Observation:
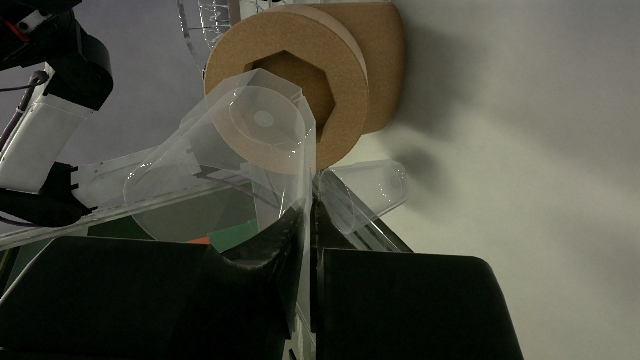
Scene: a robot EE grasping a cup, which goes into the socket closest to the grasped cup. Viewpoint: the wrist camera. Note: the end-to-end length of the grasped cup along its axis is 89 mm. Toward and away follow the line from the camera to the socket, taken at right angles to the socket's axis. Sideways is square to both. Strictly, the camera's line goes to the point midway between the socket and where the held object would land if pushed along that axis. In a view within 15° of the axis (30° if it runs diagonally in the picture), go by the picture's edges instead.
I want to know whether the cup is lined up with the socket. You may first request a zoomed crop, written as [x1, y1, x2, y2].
[100, 10, 400, 310]
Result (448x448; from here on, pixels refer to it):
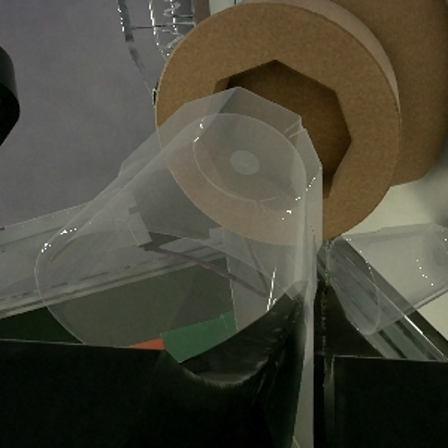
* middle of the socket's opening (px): x=276, y=143
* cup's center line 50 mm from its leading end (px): x=215, y=237
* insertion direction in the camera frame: [0.10, -0.57, 0.81]
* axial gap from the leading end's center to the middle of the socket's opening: 21.9 mm
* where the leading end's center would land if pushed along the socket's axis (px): x=258, y=139
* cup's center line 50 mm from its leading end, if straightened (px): x=211, y=214
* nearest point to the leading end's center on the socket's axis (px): x=267, y=161

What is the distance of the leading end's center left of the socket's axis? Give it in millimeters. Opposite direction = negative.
8.3

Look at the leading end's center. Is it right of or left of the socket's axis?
left

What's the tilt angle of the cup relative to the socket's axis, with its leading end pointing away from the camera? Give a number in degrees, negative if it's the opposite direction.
-10

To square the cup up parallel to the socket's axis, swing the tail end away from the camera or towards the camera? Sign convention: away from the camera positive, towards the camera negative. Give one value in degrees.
-10

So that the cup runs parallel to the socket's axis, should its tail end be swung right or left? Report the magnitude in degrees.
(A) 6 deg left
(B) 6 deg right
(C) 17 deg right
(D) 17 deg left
A

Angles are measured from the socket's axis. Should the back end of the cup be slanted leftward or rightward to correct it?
It should be slanted leftward.
